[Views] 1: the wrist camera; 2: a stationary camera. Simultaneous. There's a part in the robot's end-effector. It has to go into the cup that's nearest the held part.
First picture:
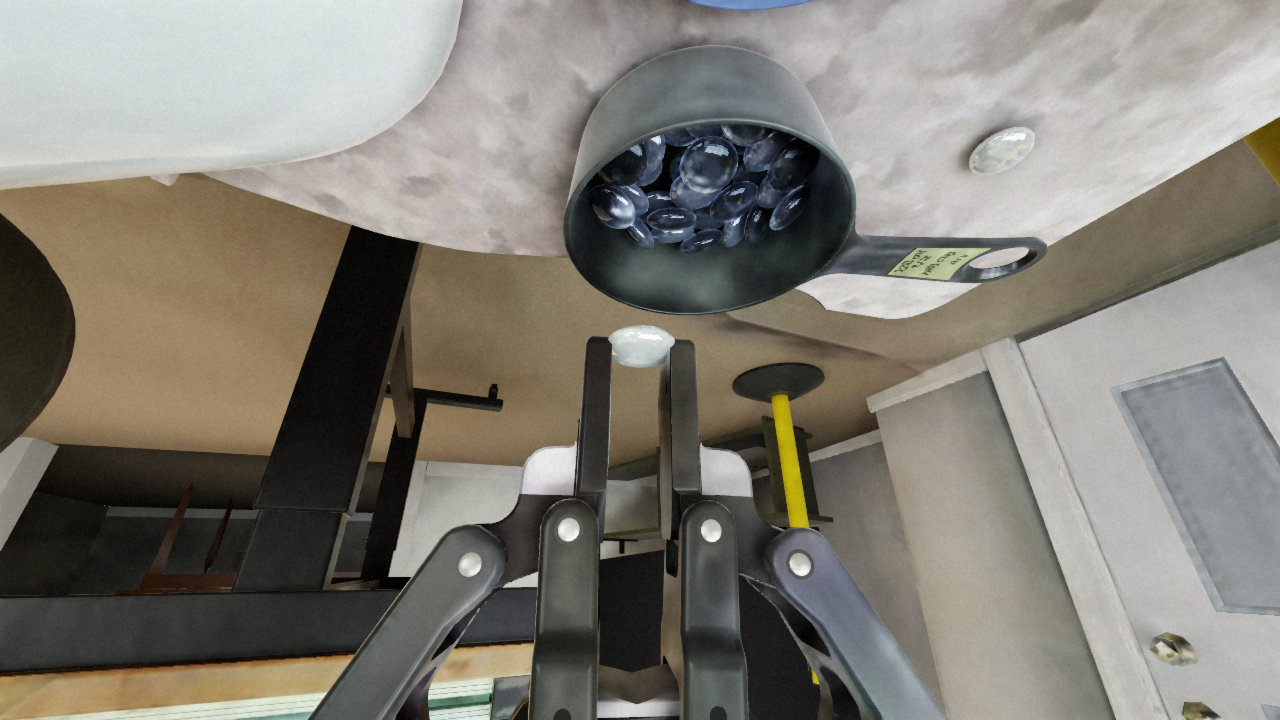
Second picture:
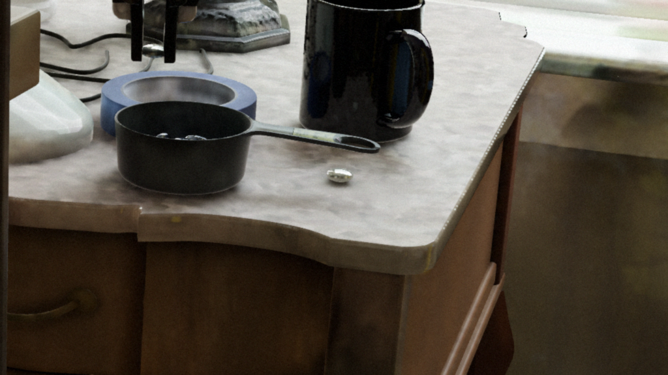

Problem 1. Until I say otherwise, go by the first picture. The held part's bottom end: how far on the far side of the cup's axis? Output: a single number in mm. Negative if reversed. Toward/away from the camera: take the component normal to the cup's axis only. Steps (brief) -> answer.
The first picture: leading end at (640, 333), cup at (704, 243)
The second picture: leading end at (154, 57), cup at (184, 120)
Let g be the gap along the axis, d the offset away from the first picture's camera, and s the offset to the right in the first picture
s ≈ -19.2 mm
In the first picture it looks 19.9 mm out along the axis: 0.77 g + 0.64 d + 0.05 s = 19.9
In the second picture it looks 38.4 mm out along the axis: 0.96 g - 0.28 d + 0.05 s = 38.4
Solving: g = 37.4 mm, d = -12.4 mm
Answer: -12.4
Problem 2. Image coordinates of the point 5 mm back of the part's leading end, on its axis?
(640, 351)
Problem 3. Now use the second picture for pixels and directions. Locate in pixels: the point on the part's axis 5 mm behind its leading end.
(154, 49)
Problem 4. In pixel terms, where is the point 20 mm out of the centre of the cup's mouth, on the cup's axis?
(185, 89)
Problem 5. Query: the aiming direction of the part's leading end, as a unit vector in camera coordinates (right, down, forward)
[-0.07, 0.95, 0.32]
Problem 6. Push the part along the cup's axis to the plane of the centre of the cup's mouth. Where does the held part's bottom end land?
(151, 114)
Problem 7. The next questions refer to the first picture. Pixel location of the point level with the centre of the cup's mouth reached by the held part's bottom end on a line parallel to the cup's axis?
(638, 220)
